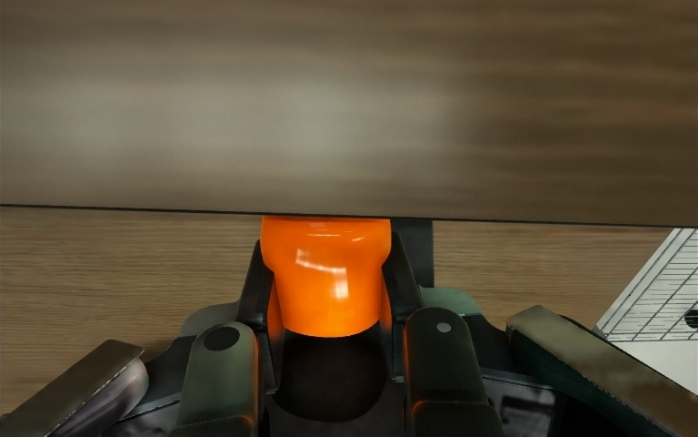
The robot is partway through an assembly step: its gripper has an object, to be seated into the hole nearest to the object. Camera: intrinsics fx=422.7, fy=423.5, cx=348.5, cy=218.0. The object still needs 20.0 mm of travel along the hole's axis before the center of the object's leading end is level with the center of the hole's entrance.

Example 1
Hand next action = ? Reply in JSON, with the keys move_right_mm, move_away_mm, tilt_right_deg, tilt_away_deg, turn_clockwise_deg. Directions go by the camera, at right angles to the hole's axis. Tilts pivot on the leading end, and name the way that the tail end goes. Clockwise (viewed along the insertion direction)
{"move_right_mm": -2.7, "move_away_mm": -7.8, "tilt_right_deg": 0, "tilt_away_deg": -12, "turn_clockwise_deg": 0}

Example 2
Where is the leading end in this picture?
(330, 300)

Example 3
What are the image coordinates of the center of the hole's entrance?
(327, 363)

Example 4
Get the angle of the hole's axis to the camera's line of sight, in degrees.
29.8

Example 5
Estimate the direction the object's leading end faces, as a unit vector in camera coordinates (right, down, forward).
[0.05, 0.86, 0.50]

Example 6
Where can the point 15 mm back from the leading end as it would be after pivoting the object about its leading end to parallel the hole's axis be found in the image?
(327, 265)

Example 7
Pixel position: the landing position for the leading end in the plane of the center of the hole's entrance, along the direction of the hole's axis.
(334, 339)
